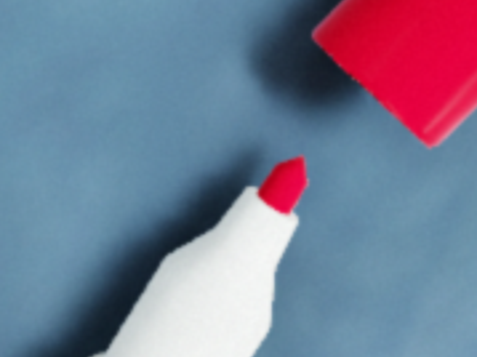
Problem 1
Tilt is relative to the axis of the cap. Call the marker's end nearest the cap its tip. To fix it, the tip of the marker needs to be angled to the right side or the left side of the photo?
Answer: It needs to be angled to the right side.
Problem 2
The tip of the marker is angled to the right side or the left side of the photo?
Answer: It is angled to the left side.
